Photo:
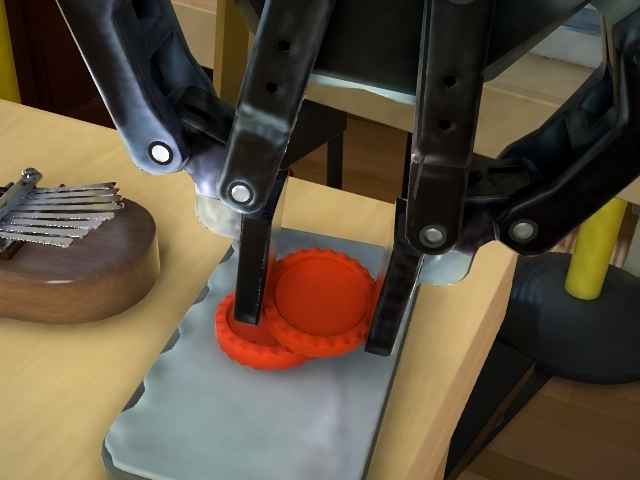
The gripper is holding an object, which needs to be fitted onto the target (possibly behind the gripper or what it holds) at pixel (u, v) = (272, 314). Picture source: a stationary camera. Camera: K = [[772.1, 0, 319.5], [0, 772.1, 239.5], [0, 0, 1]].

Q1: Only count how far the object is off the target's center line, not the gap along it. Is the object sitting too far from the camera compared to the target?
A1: No

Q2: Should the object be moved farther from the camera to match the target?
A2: Yes

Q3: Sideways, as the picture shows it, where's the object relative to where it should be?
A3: Too far right

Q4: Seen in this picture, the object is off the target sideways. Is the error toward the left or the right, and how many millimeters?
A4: Toward the right, 12.7 mm

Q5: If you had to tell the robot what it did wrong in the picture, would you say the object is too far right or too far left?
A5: I'd say it's too far right.

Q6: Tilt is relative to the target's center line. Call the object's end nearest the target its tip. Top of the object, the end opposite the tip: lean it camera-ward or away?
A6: Away

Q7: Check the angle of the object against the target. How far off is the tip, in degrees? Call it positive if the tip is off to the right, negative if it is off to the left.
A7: -5°

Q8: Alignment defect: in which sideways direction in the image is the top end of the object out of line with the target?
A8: Right

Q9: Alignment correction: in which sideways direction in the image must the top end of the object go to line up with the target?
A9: Left
